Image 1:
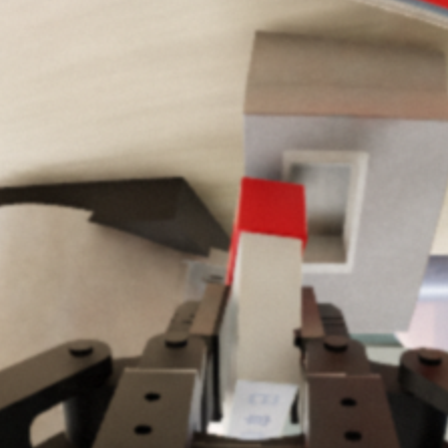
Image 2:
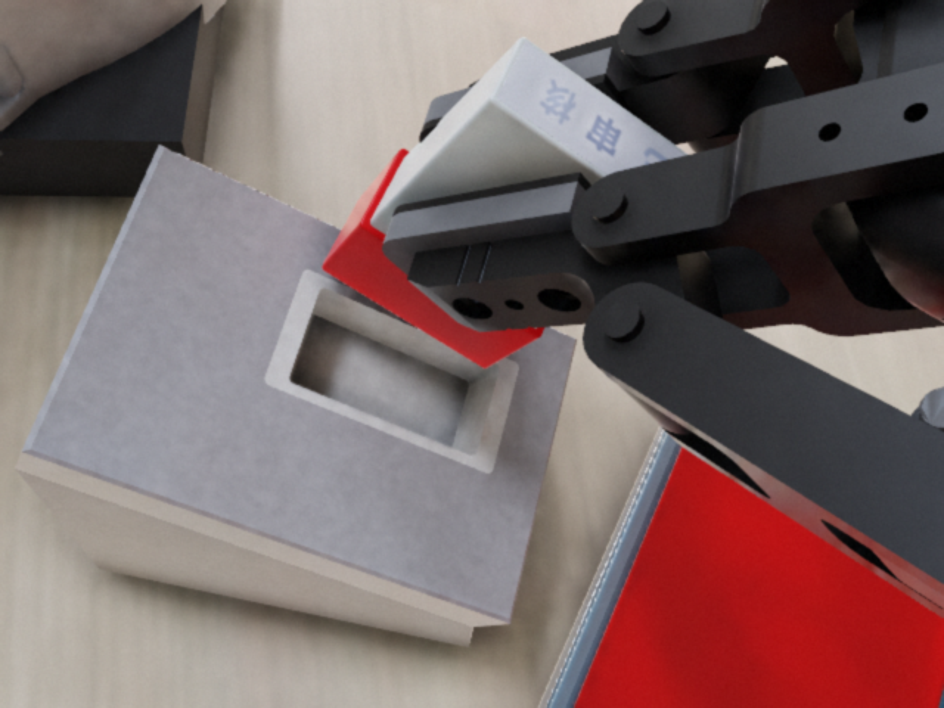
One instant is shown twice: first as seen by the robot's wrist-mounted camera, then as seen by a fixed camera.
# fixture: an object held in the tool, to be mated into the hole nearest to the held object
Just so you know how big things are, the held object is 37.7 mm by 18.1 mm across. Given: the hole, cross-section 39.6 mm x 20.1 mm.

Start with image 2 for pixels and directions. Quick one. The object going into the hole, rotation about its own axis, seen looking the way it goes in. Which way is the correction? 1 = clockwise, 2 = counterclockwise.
2
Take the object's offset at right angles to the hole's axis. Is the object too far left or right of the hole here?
right
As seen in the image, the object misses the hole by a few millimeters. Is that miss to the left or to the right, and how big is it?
To the right, 3 mm
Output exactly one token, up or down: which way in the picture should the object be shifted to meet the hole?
down
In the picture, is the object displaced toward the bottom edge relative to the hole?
No
